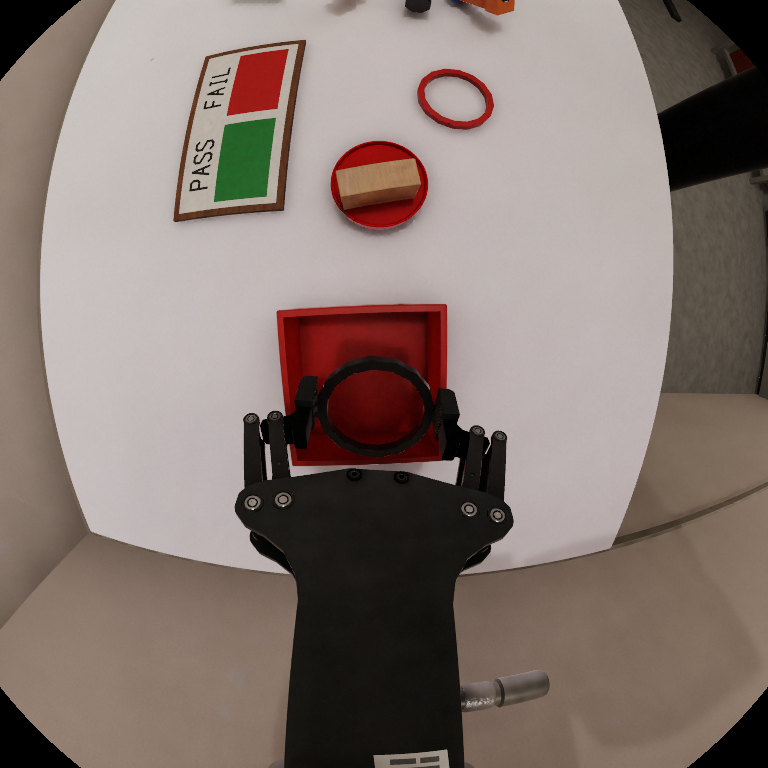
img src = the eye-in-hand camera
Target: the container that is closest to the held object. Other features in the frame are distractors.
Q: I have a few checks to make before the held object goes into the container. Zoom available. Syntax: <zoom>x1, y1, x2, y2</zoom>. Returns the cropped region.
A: <zoom>230, 200, 570, 540</zoom>
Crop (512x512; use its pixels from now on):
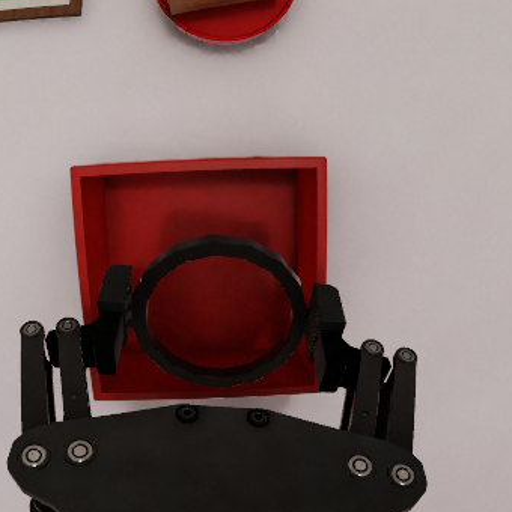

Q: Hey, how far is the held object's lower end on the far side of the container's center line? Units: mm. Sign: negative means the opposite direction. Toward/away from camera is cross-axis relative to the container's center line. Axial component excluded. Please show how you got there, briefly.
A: Leading end at [219, 312], container at [202, 287]
Gap along the axis ≈ 19.7 mm
Pushed straight in, it lands at [218, 295]
Its miss has a component of 8.7 px to the far side
Scale that way ≈ 2.65 px/mm
Offset = 8.7 / 2.65 = 3.3 mm
Final answer: +3.3

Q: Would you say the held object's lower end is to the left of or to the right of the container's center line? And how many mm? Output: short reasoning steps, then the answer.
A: Leading end at [219, 312], container at [202, 287]
Gap along the axis ≈ 19.7 mm
Pushed straight in, it lands at [218, 295]
Its miss has a component of 16.0 px right
Scale that way ≈ 2.75 px/mm
Offset = 16.0 / 2.75 = 5.8 mm
Final answer: Right, 5.8 mm

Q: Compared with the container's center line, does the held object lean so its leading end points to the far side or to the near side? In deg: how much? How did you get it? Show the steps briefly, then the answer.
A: If it were straight, the held object would be seen about 18° from end-on
It's seen about 34° from end-on
Its tail end leans 34 - 18 = 16° to the far side, so its leading end points to the near side
Final answer: Near side, 16°

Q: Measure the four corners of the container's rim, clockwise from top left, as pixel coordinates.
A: [79, 176], [317, 166], [314, 386], [100, 393]

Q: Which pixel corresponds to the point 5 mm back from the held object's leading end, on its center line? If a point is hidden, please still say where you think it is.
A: [219, 321]

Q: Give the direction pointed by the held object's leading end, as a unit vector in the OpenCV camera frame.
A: [-0.01, -0.50, 0.87]

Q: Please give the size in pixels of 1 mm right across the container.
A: 2.8

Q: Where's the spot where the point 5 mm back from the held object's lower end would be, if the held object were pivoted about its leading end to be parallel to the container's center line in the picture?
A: [219, 317]
